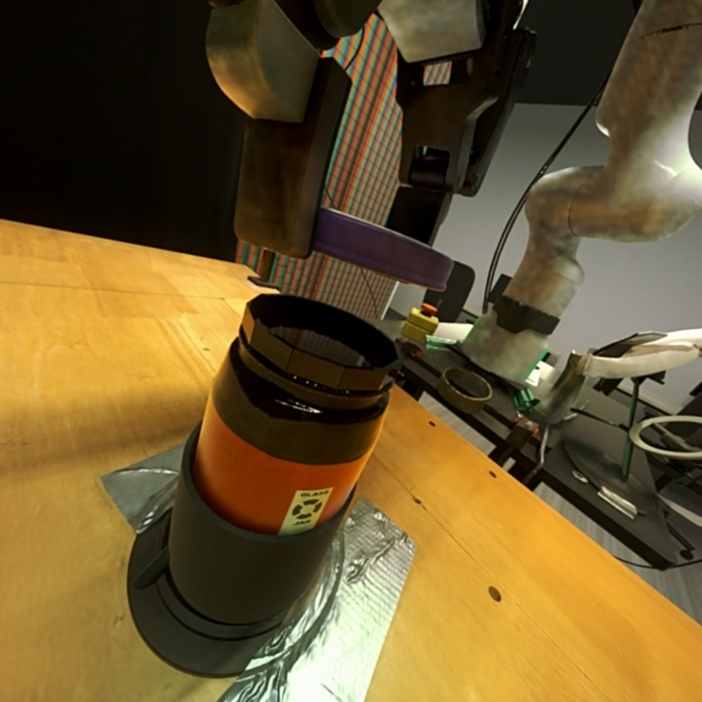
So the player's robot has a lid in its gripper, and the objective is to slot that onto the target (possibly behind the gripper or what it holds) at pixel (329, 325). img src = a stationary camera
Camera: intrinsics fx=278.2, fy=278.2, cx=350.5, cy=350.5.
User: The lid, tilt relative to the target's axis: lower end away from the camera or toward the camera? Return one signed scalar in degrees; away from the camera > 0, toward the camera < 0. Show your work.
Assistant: If it were straight, the lid would be seen about 85° from end-on
It's seen about 87° from end-on
Its rear end leans 87 - 85 = 2° away from the camera, so its lower end points toward the camera
So: -2
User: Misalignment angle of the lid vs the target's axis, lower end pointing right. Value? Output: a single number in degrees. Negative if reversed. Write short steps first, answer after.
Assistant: Lower end at (351, 257)
10 mm back along its center line: (360, 228)
If it were straight, that would be at (362, 228)
The difference has a component of 1.8 px left
At about 3.0 px/mm, that's 1.8 / 3.0 = 0.6 mm
Its rear end leans asin(0.6 / 10) = 3° that way, so its lower end points right
So: 3
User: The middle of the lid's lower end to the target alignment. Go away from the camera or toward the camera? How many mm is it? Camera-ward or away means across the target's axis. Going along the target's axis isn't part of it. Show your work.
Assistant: Lower end at (351, 257), target at (329, 325)
Gap along the axis ≈ 25.5 mm
Pushed straight on, it lands at (327, 322)
Its miss has a component of 1.9 px away from the camera
Scale that way ≈ 0.86 px/mm
Offset = 1.9 / 0.86 = 2.2 mm
So: Toward, 2.2 mm
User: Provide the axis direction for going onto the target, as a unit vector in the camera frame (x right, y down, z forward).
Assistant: [-0.36, 0.85, 0.38]
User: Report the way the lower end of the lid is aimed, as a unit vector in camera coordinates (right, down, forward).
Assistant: [-0.31, 0.89, 0.34]
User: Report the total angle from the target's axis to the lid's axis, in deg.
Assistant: 4°
